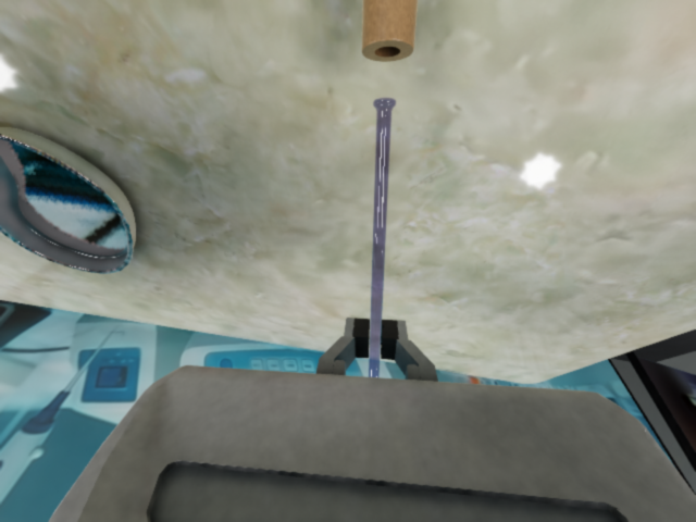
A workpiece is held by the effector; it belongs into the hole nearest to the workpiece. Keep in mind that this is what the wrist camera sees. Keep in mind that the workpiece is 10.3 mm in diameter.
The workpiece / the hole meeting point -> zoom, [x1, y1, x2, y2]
[270, 0, 490, 220]
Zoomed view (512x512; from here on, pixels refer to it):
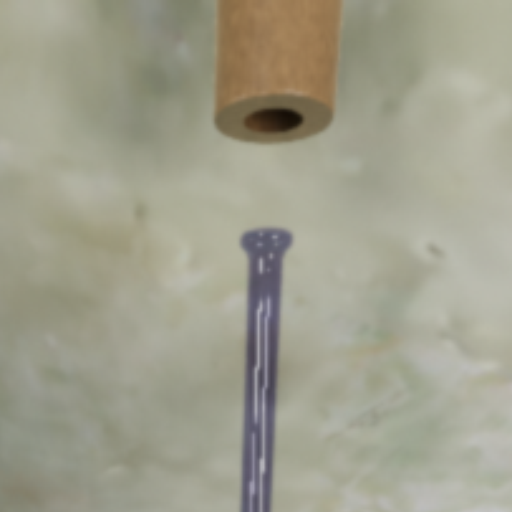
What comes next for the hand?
Move the workpiece 5 mm farther from the camera. Then guide it straight in.
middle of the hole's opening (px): (273, 121)
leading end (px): (266, 230)
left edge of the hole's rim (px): (243, 122)
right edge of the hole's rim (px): (303, 120)
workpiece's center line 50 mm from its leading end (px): (256, 496)
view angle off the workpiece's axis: 78.8°
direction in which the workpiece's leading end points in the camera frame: [0.00, -0.94, -0.35]
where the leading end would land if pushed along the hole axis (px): (272, 110)
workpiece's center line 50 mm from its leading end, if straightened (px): (253, 496)
